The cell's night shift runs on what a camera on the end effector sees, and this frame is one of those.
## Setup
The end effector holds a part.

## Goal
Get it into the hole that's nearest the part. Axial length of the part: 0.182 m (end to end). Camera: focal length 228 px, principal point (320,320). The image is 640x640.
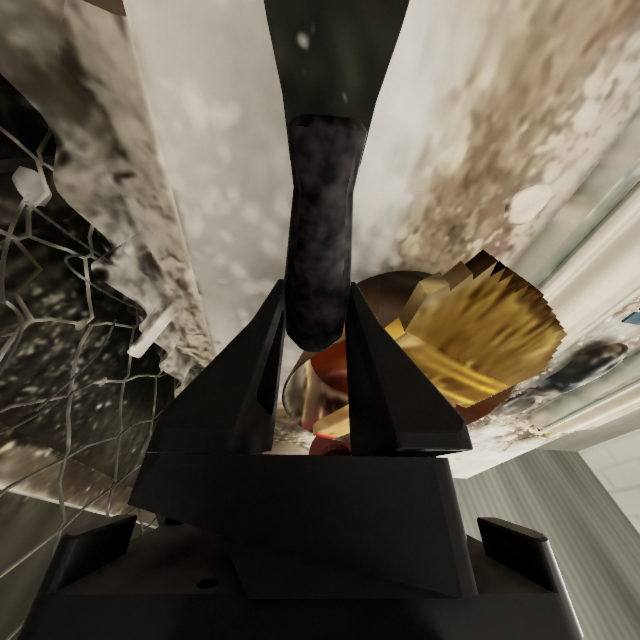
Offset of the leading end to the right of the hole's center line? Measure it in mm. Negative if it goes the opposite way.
-11.5
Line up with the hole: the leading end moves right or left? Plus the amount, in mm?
11.5 mm right
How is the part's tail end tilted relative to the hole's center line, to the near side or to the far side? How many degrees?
2.9° to the far side
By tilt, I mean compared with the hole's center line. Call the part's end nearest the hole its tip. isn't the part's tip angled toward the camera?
yes
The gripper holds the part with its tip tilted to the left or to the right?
The tip is tilted to the left.
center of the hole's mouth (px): (336,454)
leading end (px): (313,345)
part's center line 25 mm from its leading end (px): (315,312)
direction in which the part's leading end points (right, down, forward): [-0.07, 0.77, 0.63]
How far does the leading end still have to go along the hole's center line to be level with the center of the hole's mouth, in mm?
Hard to tell at this size: roughly 183 to 215 mm. A closer look would help.
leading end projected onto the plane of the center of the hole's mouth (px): (325,453)
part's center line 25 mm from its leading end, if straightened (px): (309,314)
